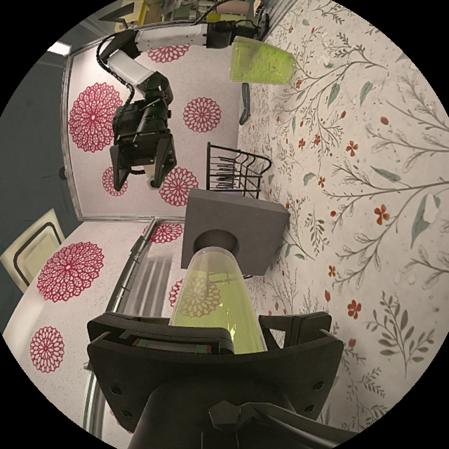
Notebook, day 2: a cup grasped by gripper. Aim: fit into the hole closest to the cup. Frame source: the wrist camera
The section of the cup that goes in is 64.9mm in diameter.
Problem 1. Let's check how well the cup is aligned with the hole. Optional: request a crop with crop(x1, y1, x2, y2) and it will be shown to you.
crop(130, 190, 280, 340)
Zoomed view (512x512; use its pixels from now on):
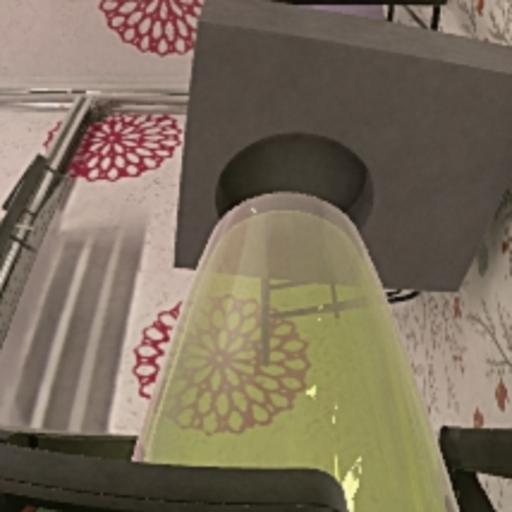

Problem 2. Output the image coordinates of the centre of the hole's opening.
[295, 201]

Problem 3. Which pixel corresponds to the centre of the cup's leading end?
[285, 255]

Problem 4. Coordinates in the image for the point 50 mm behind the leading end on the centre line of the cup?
[286, 349]

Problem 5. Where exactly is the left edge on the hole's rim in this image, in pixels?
[215, 205]

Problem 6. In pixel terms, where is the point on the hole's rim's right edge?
[374, 196]

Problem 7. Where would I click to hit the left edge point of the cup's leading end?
[209, 258]

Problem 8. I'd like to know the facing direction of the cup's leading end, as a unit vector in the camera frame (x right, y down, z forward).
[-0.06, -0.40, 0.91]

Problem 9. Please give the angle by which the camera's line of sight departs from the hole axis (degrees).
37 degrees

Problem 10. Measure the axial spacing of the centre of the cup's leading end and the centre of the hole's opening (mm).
35 mm

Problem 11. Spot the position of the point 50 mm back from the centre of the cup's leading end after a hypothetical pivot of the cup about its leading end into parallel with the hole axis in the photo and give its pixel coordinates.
[290, 358]

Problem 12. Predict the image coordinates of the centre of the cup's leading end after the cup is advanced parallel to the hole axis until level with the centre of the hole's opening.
[283, 201]

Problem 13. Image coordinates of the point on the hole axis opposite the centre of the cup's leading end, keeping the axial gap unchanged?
[298, 255]

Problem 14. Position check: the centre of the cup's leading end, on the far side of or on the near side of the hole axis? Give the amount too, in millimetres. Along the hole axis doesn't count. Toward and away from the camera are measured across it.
0 mm

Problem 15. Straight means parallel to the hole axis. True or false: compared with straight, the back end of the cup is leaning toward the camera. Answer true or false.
true

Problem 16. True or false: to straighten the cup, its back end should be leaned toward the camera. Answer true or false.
false
